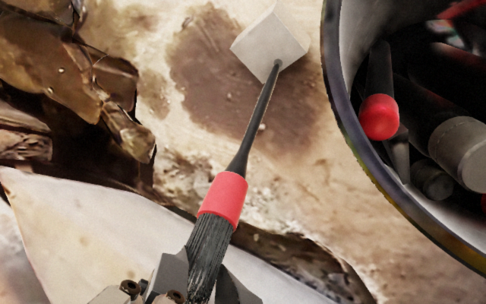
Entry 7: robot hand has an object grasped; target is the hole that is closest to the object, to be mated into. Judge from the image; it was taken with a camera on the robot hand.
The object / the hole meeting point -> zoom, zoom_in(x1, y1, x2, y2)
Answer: zoom_in(240, 30, 340, 130)
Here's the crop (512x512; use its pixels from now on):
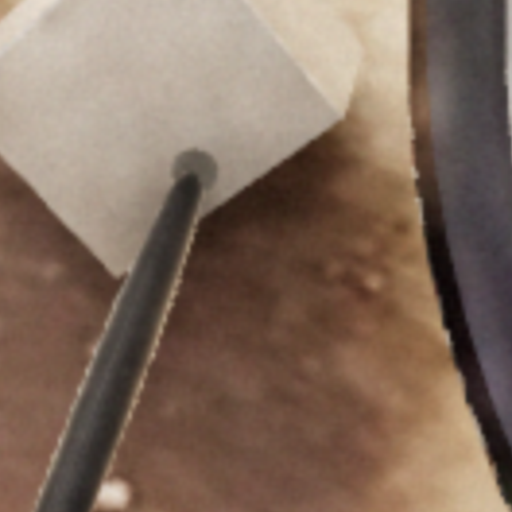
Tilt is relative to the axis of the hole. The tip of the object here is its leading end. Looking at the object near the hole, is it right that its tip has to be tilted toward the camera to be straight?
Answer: No
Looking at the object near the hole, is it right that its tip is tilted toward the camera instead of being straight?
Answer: Yes
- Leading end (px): x=191, y=181
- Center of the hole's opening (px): x=194, y=171
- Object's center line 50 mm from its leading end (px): x=115, y=376
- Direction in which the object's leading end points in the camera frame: [0.28, -0.72, 0.63]
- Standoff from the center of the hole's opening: 0 mm
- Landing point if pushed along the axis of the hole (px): x=191, y=180
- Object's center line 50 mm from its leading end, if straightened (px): x=123, y=357
